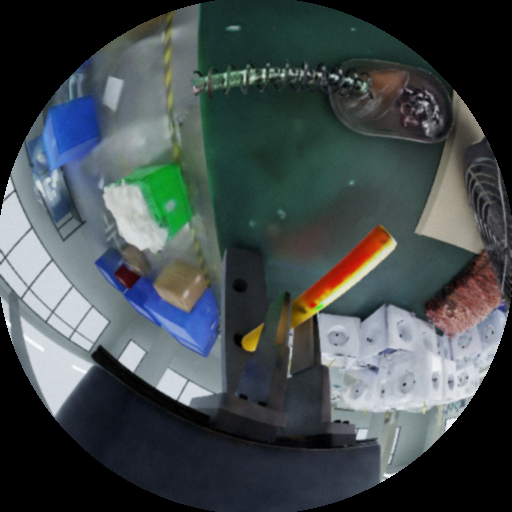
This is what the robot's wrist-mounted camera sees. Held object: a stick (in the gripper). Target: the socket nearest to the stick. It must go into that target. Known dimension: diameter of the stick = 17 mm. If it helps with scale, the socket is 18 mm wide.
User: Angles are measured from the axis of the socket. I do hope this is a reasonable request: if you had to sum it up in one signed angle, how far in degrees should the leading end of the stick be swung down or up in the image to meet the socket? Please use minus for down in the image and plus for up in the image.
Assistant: +11°
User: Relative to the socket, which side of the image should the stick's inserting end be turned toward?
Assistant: Right
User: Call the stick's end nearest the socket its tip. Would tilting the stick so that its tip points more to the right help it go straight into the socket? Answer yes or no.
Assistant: yes
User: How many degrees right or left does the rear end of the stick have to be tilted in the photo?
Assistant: 16° left.
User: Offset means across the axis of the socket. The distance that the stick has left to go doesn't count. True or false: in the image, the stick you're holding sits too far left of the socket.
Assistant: False
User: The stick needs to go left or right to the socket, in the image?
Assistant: Left
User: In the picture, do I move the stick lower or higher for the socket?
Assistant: Move it higher in the picture.
